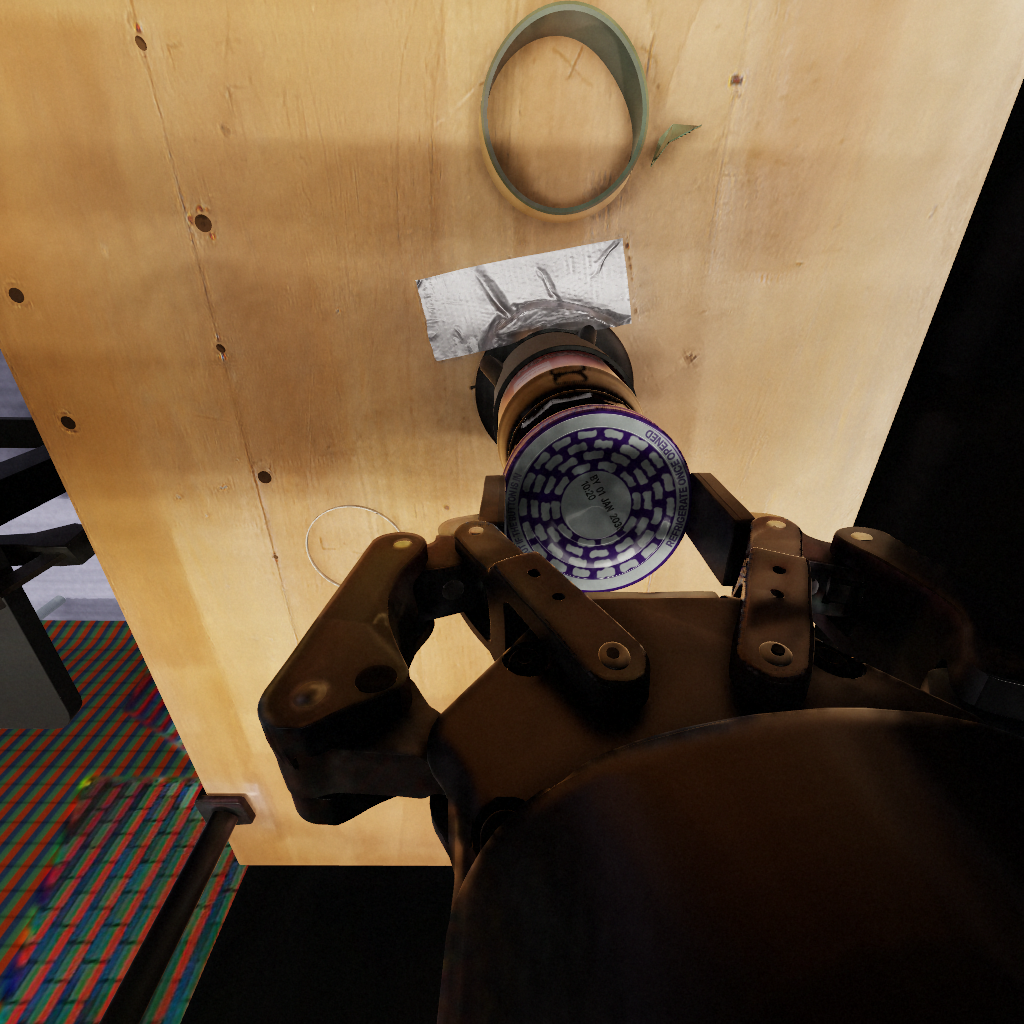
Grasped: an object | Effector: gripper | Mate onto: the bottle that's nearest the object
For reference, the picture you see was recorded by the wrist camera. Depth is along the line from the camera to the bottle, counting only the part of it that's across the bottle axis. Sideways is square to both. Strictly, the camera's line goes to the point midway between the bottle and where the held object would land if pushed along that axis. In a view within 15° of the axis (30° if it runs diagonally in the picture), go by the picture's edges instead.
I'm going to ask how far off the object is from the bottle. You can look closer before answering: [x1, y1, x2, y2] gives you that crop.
[490, 320, 780, 610]
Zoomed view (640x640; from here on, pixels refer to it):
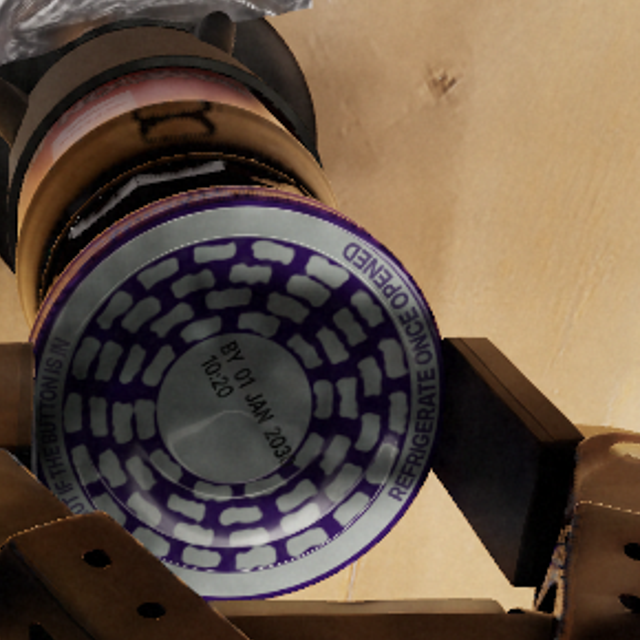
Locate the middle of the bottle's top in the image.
[201, 327]
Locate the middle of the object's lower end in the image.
[226, 396]
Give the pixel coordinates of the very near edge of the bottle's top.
[151, 181]
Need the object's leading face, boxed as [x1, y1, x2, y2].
[19, 185, 434, 585]
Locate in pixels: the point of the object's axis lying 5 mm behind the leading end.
[231, 405]
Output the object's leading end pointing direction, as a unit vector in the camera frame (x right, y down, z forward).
[-0.01, -0.30, 0.96]
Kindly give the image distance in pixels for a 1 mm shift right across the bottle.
5.3
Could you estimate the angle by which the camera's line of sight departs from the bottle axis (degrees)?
24 degrees
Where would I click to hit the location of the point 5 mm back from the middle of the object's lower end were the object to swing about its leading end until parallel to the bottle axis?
[231, 410]
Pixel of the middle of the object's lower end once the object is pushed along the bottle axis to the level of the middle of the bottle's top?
[200, 320]
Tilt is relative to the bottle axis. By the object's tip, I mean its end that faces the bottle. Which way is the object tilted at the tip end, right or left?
Left
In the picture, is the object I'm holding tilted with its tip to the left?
Yes
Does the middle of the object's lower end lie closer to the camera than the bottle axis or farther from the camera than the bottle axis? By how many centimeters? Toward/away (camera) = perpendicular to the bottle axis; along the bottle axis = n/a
Closer, 0.15 cm
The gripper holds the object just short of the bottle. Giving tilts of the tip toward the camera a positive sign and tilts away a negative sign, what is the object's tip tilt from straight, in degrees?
-10°
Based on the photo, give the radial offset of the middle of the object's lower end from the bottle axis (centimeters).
0.15 cm
